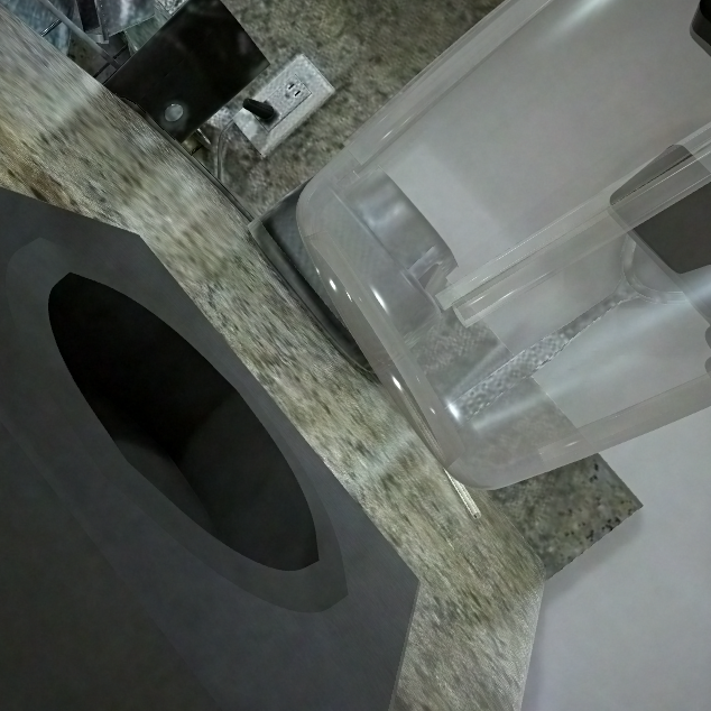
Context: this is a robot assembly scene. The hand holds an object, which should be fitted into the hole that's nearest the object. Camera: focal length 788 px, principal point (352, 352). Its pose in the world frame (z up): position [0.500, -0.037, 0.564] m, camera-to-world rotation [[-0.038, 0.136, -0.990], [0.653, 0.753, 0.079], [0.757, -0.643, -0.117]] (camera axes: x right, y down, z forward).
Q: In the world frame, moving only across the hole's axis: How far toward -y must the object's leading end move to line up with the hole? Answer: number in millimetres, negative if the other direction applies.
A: 13
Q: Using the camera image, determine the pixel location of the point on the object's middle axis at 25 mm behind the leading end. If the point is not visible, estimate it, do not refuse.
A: (487, 282)
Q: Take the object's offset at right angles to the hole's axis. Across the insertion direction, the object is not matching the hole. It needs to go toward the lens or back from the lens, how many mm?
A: Back from the lens, 5 mm.
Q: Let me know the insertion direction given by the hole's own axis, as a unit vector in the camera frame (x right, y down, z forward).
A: [-0.76, 0.64, 0.12]
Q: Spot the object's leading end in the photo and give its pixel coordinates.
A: (376, 351)
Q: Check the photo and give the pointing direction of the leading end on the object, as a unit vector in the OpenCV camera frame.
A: [-0.84, 0.52, 0.11]
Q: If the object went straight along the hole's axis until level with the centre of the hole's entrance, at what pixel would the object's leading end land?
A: (232, 473)
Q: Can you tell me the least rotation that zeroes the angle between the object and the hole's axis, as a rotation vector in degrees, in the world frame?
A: [9, 0, 0]
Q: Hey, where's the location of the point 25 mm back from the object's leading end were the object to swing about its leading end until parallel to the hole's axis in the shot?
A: (475, 266)
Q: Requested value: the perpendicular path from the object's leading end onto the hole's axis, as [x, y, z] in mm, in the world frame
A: [-6.1, -13.2, 0.0]
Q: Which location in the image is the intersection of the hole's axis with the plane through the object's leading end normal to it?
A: (333, 297)
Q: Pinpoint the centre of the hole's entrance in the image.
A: (195, 417)
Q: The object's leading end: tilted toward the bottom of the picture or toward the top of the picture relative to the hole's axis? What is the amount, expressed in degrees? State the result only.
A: 9° up
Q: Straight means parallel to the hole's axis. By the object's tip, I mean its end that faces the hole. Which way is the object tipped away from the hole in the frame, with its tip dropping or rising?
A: rising
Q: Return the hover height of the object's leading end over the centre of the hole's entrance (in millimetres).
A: 38
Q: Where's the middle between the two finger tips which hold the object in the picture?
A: (636, 60)
